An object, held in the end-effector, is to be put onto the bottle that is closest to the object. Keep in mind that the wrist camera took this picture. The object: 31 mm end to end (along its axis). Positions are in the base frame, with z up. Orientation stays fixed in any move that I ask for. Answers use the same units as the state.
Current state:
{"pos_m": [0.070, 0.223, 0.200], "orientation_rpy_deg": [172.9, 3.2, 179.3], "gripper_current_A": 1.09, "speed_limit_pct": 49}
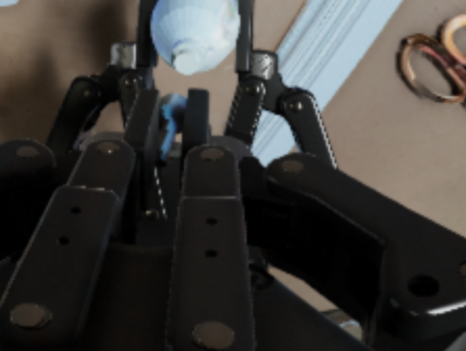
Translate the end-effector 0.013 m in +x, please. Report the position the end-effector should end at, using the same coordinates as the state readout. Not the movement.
[0.083, 0.223, 0.200]
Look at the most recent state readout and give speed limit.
49%
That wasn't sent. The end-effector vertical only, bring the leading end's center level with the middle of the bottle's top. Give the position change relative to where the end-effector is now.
[0.000, 0.000, -0.026]
